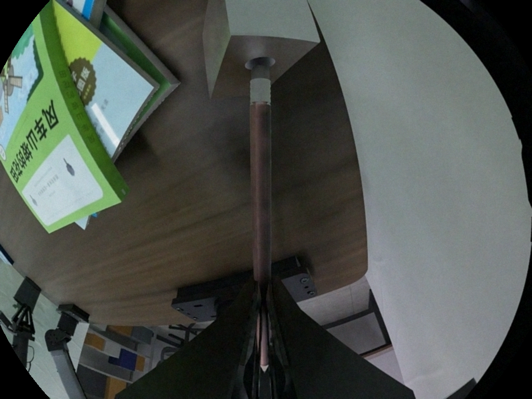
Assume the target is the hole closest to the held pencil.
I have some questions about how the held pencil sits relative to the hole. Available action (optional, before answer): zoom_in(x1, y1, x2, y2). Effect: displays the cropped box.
zoom_in(190, 50, 310, 170)
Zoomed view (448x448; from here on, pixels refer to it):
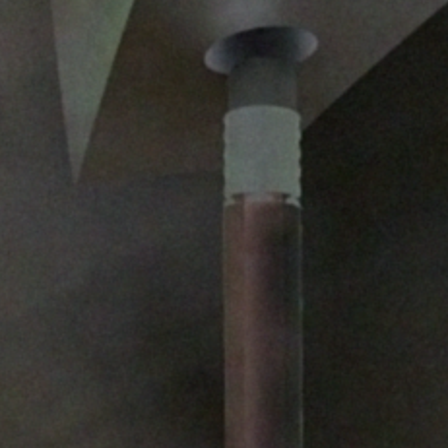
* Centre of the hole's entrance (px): [261, 51]
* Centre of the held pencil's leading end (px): [261, 66]
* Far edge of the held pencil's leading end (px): [264, 78]
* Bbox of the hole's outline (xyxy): [204, 25, 317, 75]
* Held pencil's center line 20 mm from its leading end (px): [262, 247]
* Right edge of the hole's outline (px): [317, 43]
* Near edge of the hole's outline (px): [256, 27]
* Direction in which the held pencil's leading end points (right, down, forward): [-0.01, -0.97, -0.24]
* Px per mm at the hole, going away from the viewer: 4.0
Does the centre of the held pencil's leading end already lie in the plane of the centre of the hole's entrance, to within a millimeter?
Yes
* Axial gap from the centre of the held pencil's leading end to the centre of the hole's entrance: 0.7 mm
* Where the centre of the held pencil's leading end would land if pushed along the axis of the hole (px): [260, 60]
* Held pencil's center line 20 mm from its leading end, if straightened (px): [294, 243]
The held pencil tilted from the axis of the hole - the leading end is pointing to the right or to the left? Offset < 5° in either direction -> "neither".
Right
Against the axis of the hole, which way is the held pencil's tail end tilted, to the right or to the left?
Left
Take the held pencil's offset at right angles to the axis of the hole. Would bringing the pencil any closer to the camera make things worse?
No
